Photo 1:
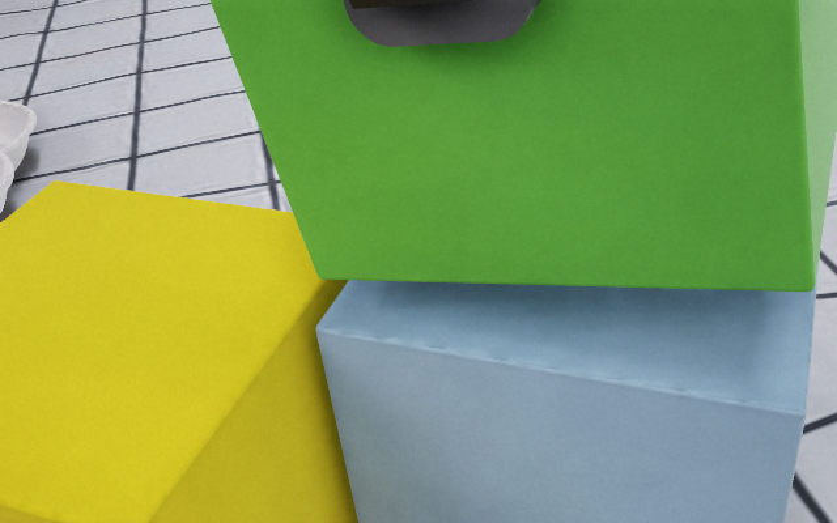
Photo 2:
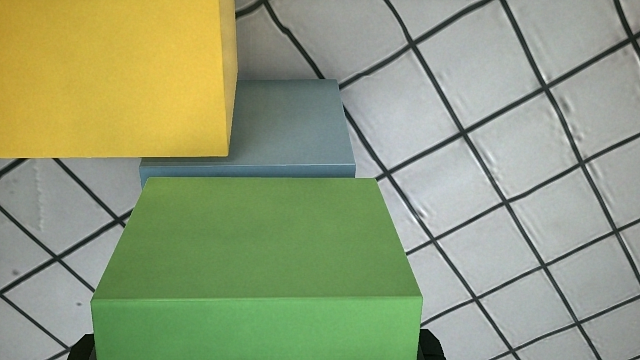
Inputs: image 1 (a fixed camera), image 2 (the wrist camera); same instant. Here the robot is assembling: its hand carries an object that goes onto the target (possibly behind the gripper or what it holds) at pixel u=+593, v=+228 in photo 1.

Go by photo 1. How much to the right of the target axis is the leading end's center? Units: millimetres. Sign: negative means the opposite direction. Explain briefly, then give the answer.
Leading end at x=599, y=157, target at x=593, y=228
Gap along the axis ≈ 11.4 mm
Pushed straight on, it lands at x=598, y=215
Its miss has a component of 5.6 px to the right
Scale that way ≈ 6.07 px/mm
Offset = 5.6 / 6.07 = 0.9 mm
Final answer: 0.9
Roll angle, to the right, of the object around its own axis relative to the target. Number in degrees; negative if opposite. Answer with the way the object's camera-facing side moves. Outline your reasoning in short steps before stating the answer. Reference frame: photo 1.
Across its leading end, its midline runs from x=408, y=165 to x=836, y=147
Matched to the target, that would run from x=406, y=168 to x=836, y=144
So it's rolled about 1° to the left
Final answer: -1
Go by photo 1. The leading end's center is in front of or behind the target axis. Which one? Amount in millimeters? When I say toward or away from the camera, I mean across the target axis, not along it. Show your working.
Photo 1: leading end at x=599, y=157, target at x=593, y=228
Photo 2: leading end at x=263, y=273, target at x=252, y=252
Let g be the gap along the axis, d the offset away from photo 1's camera, and s the offset to the right in photo 1
s ≈ 0.9 mm
In photo 1 it looks 11.5 mm out along the axis: 0.83 g + 0.56 d = 11.5
In photo 2 it looks 3.8 mm across the axis (right is positive): 0.96 d + 0.28 s = 3.8
Solving: g = 11.4 mm, d = 3.7 mm
Final answer: 3.7 mm behind
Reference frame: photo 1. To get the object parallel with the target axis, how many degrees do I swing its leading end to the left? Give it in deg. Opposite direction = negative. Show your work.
Leading end at x=599, y=157
20 mm back along its center line: x=578, y=41
If it were straight, that would be at x=600, y=41
The difference has a component of 22.8 px to the left
At about 6.77 px/mm, that's 22.8 / 6.77 = 3.4 mm
Its back end leans asin(3.4 / 20) = 10° that way, so its leading end points to the right
Final answer: 10
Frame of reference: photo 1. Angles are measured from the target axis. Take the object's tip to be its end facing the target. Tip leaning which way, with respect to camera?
Toward the camera.
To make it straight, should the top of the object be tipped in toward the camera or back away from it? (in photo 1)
It should be tipped 2 degrees in toward the camera.
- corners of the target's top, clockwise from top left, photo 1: x=462, y=113, x=830, y=145, x=808, y=417, x=310, y=326
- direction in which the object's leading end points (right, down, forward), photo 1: [0.26, 0.82, 0.51]
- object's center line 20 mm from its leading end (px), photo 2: x=262, y=306
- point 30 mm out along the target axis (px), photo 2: x=250, y=312
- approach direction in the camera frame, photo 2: [-0.06, -0.53, 0.84]
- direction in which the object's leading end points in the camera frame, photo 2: [-0.07, -0.38, 0.92]
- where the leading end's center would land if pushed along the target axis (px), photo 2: x=263, y=252
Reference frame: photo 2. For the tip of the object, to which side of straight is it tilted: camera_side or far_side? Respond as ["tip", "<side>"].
["tip", "far_side"]
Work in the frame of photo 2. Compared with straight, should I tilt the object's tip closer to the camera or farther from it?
Closer to the camera.
